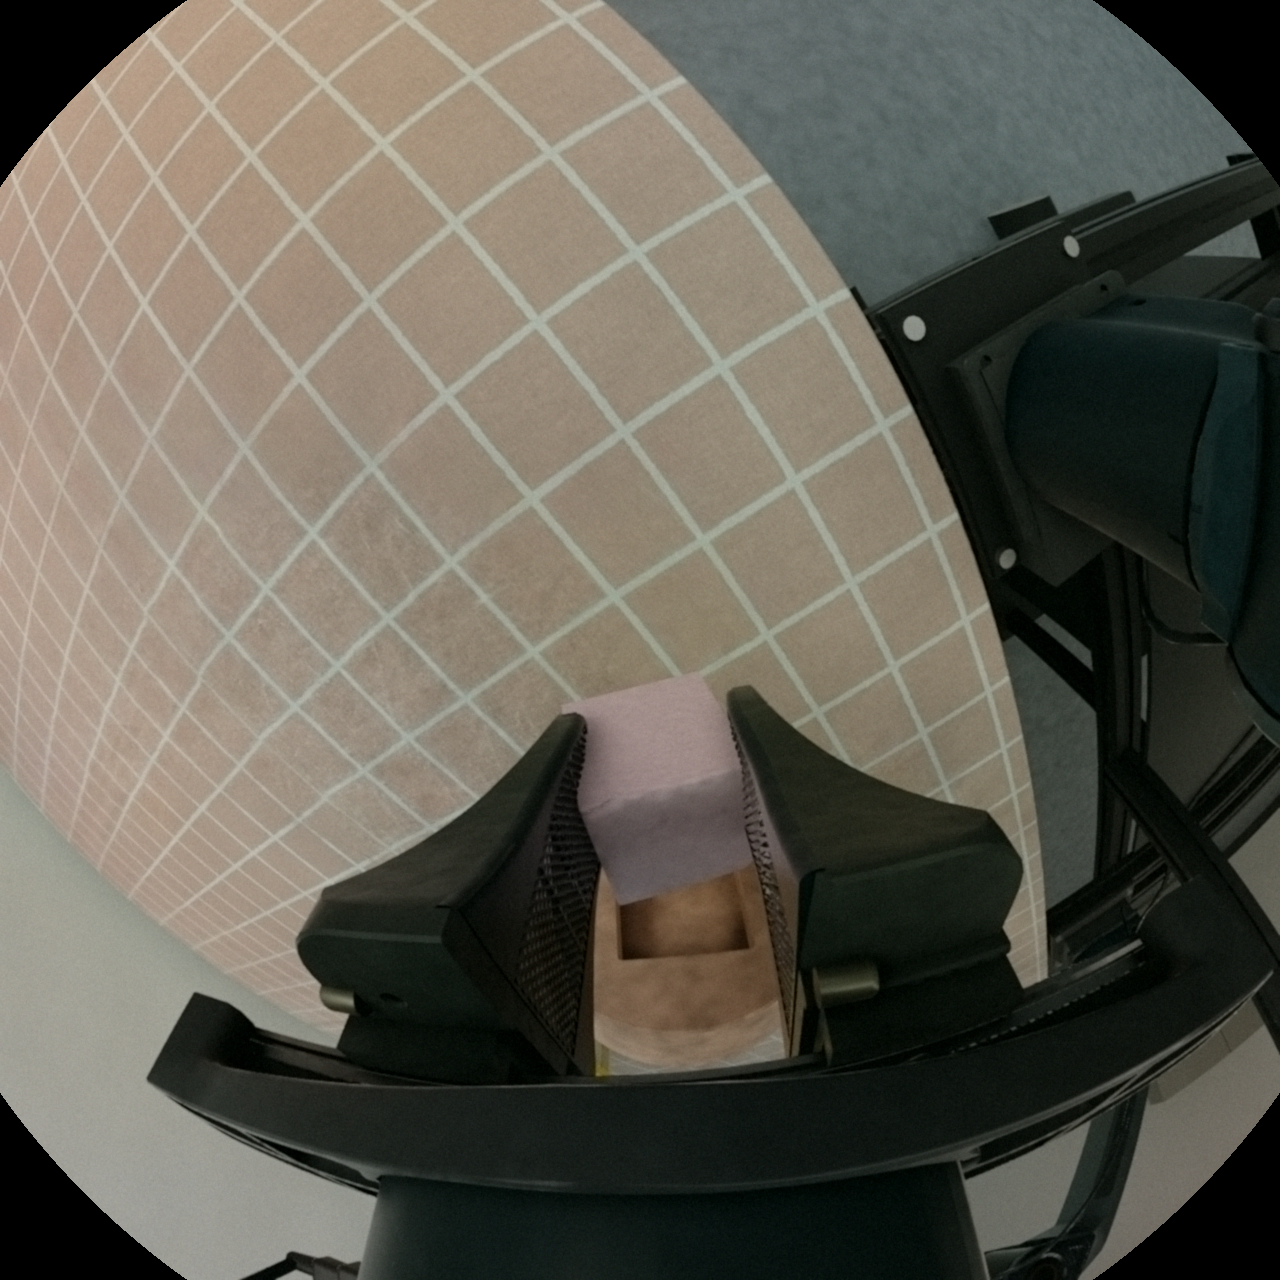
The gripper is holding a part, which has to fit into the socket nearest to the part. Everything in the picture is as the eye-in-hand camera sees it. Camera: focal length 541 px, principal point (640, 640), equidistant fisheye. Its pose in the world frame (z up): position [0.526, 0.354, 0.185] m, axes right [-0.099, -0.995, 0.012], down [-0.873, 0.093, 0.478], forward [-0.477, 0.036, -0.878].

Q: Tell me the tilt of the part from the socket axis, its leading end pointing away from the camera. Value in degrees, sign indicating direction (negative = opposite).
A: -1

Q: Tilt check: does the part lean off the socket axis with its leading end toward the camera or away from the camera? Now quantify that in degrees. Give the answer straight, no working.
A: toward, 1 degree

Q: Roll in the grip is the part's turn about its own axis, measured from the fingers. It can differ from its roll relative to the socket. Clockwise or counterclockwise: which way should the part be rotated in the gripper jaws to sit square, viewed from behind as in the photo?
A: Clockwise

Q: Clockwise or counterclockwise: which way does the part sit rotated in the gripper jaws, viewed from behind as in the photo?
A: Counterclockwise
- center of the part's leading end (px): (672, 832)

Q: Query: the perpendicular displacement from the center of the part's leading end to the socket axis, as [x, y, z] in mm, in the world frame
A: [0.0, -0.2, 0.1]

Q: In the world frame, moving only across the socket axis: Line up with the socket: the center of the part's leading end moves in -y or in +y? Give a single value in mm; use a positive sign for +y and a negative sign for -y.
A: -0.2

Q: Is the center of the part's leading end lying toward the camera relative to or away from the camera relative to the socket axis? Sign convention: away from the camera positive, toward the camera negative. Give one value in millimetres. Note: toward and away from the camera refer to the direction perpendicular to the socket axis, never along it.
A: 0.1
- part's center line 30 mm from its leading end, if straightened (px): (663, 737)
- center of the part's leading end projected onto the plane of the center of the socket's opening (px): (678, 898)
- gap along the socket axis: 29.4 mm
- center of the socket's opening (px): (678, 898)
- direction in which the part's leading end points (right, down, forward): [0.20, 0.87, 0.45]

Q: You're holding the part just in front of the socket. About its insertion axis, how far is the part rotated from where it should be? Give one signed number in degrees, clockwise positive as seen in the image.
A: -10°

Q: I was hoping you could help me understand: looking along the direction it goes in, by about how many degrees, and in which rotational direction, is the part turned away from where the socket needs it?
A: 10° counterclockwise

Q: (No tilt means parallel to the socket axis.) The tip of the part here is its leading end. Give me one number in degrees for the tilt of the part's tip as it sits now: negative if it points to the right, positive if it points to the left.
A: -6°

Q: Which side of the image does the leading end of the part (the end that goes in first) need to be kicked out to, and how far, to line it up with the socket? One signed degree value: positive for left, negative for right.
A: 6°
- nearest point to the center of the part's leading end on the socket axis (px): (672, 832)

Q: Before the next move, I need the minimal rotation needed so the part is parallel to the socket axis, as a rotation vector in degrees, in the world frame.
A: [0, -1, -6]
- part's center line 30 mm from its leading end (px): (648, 738)

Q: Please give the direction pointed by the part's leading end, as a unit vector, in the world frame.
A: [-0.99, -0.10, 0.02]
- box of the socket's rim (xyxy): [612, 841, 755, 960]
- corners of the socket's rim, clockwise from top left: (613, 852), (735, 841), (755, 947), (612, 960)
